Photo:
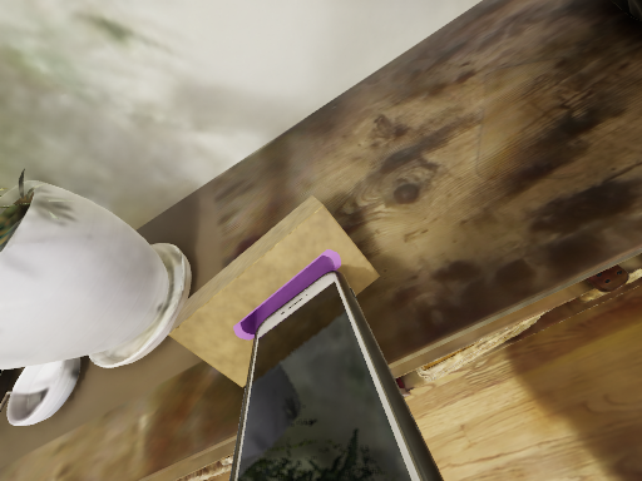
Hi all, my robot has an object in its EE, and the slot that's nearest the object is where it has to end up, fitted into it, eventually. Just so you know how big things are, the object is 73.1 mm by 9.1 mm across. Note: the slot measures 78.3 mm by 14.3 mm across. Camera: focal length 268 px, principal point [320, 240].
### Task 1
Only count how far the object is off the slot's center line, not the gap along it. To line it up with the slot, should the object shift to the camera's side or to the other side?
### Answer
the camera's side
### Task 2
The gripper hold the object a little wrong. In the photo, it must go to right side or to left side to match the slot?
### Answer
Left side
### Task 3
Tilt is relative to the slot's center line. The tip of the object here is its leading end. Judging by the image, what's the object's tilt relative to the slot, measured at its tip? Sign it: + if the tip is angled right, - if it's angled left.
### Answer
4°
